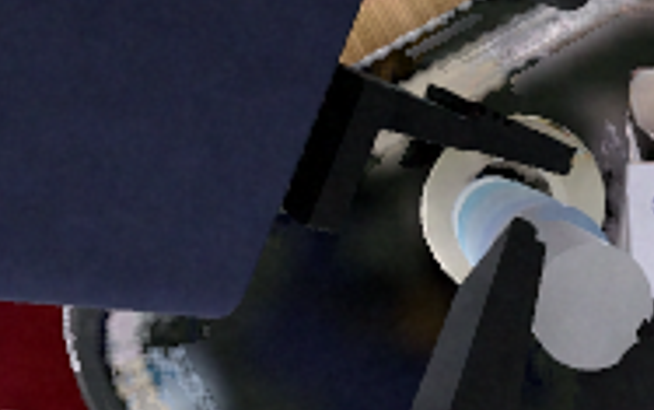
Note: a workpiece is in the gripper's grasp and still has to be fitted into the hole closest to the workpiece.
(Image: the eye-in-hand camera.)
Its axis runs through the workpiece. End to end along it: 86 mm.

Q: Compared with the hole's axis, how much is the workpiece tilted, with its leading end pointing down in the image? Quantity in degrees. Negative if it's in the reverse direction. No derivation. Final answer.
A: -7
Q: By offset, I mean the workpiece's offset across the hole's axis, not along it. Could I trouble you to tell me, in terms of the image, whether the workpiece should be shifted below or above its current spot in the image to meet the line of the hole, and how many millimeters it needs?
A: Above, 2.9 mm
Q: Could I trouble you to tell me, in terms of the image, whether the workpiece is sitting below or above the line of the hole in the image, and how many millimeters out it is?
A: Below, 2.9 mm
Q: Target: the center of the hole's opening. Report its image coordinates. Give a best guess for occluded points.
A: (515, 206)
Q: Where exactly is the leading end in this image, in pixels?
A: (492, 218)
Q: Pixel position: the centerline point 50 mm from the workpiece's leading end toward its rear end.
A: (534, 254)
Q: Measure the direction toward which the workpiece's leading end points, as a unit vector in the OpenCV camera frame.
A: [-0.14, -0.12, 0.98]
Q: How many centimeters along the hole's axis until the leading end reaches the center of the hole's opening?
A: Can't tell exactly when looking along the axis: roughly 0.00 to 0.80 cm. A look from the side would help.
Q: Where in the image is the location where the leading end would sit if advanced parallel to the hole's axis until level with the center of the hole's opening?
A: (491, 218)
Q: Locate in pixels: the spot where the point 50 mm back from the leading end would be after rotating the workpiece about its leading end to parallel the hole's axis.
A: (528, 221)
